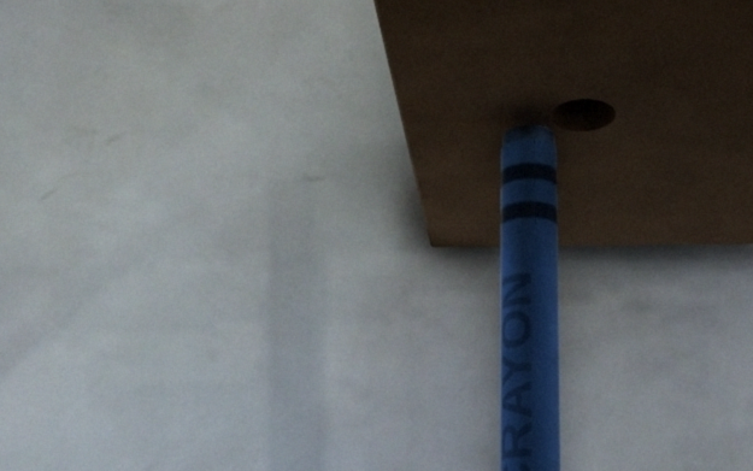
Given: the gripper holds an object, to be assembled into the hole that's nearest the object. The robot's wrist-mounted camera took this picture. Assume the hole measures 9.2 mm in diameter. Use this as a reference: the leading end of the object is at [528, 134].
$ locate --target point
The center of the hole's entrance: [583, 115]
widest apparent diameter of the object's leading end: 52 px
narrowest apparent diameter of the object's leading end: 22 px
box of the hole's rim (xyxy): [550, 99, 615, 131]
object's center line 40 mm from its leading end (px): [529, 404]
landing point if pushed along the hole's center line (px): [528, 117]
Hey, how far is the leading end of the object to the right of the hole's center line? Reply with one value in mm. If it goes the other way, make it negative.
-7.7
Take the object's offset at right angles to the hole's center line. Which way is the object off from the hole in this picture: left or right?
left
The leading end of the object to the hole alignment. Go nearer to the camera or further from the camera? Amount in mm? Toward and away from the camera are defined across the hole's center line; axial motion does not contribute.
0.0 mm
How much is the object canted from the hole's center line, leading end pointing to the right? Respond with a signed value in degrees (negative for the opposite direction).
-1
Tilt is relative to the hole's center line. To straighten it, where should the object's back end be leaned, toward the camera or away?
It should be leaned toward the camera.
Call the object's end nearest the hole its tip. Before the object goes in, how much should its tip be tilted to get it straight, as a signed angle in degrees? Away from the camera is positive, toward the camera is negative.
+4°
